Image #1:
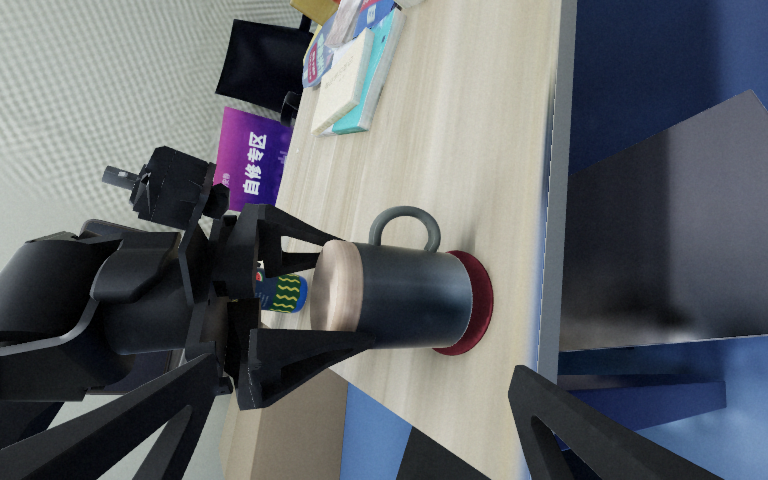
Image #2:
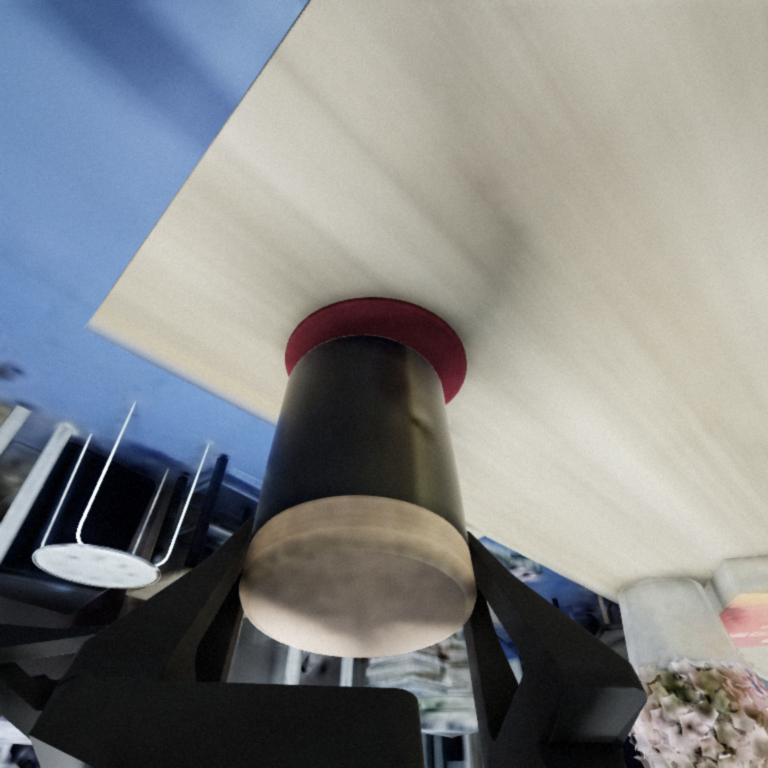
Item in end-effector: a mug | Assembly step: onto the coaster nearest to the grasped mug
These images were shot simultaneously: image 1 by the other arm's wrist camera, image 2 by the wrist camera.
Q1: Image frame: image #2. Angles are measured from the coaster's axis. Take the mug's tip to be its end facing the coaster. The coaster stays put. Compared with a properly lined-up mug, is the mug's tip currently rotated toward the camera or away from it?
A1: The tip is rotated 10° away from the camera.
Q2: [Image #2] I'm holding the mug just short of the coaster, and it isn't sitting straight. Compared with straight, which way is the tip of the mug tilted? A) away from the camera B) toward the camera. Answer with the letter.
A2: A
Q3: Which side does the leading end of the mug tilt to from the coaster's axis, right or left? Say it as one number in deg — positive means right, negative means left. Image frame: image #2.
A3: -1
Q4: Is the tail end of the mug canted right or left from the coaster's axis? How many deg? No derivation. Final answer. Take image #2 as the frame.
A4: 1 degree right
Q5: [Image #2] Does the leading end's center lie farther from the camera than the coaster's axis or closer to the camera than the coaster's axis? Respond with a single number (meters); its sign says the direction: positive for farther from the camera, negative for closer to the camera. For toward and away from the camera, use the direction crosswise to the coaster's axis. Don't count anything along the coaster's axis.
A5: 0.0057
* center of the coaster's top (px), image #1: [447, 300]
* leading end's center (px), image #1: [441, 298]
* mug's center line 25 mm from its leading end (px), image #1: [417, 297]
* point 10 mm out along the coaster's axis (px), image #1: [439, 298]
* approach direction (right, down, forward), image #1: [0.81, 0.24, 0.54]
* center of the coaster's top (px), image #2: [376, 371]
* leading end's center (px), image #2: [365, 401]
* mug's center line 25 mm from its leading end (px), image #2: [364, 436]
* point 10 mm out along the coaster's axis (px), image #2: [375, 386]
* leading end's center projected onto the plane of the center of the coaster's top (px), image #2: [366, 378]
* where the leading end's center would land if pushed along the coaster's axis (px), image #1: [453, 301]
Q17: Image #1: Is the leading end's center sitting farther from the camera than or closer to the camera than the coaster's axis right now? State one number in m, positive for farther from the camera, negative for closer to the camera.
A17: -0.0076
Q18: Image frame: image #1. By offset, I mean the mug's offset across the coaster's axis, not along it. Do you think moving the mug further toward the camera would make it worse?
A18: Yes
